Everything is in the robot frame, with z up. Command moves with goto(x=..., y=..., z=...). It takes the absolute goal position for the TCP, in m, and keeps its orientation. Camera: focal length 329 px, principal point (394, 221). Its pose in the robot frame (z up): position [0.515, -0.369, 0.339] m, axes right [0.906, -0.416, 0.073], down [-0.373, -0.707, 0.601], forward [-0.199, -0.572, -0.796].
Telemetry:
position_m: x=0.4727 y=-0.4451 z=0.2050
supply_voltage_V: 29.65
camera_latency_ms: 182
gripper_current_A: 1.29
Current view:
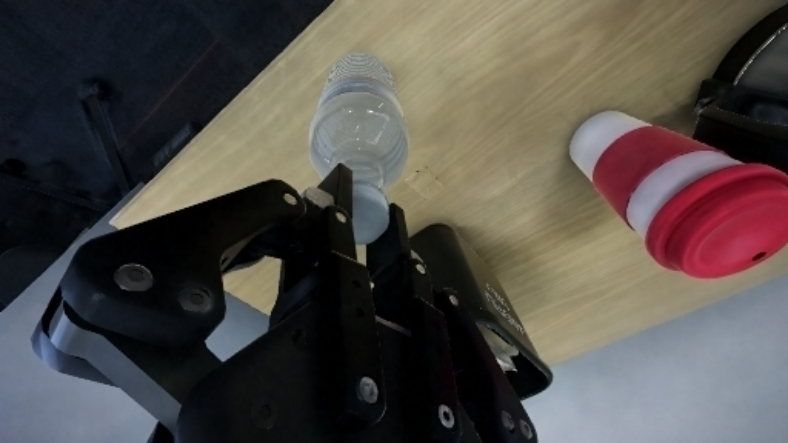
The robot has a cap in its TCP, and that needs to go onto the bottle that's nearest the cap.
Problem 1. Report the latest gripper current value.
1.29 A

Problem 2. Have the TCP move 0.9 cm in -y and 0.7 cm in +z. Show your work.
Now at x=0.4727 y=-0.4451 z=0.2050
Move by x=0.0000 y=-0.0090 z=0.0070
x: 0.4727 + 0.0000 = 0.4727
y: -0.4451 - 0.0090 = -0.4541
z: 0.2050 + 0.0070 = 0.2120
Answer: goto(x=0.4727, y=-0.4541, z=0.2120)
